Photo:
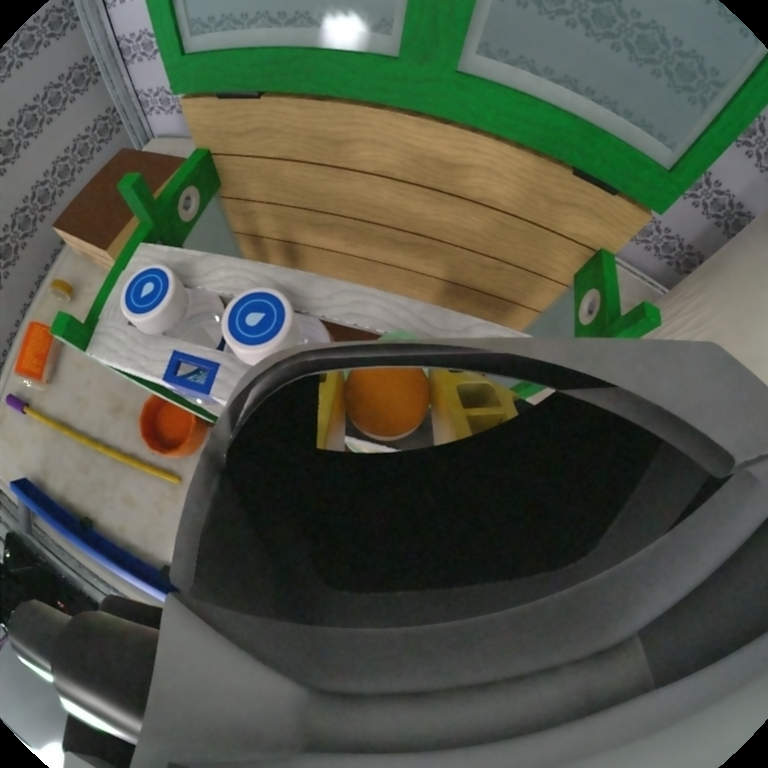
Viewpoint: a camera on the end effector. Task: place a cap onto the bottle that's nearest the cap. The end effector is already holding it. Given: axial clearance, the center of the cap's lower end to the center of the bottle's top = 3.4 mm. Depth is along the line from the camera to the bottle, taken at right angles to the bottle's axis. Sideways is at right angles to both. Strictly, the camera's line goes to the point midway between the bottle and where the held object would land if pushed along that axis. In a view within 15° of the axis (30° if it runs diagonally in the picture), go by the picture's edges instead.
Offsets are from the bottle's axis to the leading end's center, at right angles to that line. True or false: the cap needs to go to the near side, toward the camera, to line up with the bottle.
False

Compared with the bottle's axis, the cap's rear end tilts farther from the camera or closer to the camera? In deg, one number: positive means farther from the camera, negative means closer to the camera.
-4

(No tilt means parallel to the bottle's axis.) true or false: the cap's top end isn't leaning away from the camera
true

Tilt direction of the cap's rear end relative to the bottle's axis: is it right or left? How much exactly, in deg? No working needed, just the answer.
4° left

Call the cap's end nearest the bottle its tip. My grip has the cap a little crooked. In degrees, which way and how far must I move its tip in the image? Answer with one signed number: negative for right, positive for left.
4°

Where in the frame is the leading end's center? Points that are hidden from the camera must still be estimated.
(386, 399)

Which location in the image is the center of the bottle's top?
(401, 360)

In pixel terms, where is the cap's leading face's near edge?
(369, 437)

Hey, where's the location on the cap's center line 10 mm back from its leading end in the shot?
(387, 393)

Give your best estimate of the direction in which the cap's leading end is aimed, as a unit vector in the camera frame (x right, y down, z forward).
[0.00, 0.23, 0.97]

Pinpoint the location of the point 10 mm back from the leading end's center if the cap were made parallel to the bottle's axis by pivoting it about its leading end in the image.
(390, 392)

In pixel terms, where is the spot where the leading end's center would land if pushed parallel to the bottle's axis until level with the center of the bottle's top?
(385, 401)
